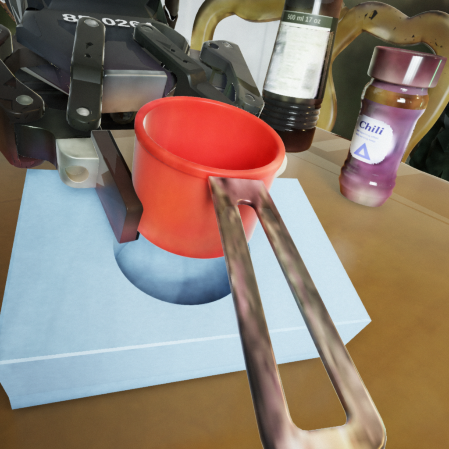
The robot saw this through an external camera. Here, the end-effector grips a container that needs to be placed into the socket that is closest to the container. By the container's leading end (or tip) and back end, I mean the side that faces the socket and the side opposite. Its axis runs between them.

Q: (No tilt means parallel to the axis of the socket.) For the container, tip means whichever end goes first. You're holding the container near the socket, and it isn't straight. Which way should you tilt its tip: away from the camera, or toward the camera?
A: away
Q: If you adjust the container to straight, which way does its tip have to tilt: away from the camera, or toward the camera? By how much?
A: Away from the camera, 6 degrees
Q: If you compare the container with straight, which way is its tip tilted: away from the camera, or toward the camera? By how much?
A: Toward the camera, 6 degrees
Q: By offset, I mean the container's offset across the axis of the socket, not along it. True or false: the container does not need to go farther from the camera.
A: True
